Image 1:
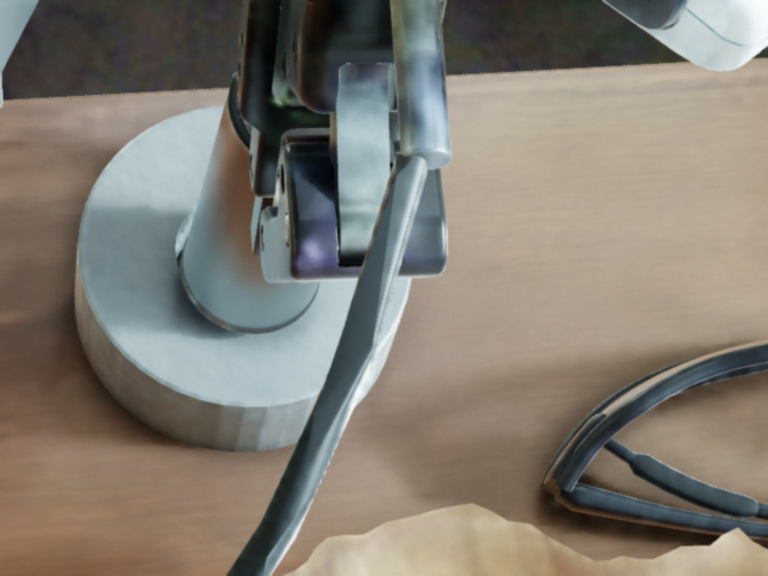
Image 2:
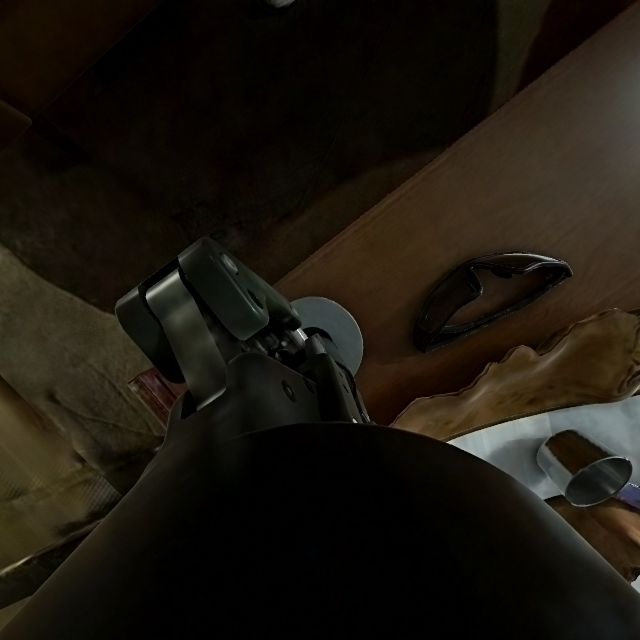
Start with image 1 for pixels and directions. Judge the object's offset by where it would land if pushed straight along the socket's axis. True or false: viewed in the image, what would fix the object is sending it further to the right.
False

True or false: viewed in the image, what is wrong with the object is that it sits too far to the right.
True

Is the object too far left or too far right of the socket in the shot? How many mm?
Right, 1.7 mm

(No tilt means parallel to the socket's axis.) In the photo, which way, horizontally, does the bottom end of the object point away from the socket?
Left

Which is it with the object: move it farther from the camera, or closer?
Move it farther from the camera, 6.9 mm.

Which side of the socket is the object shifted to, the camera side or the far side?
The camera side, 6.9 mm.
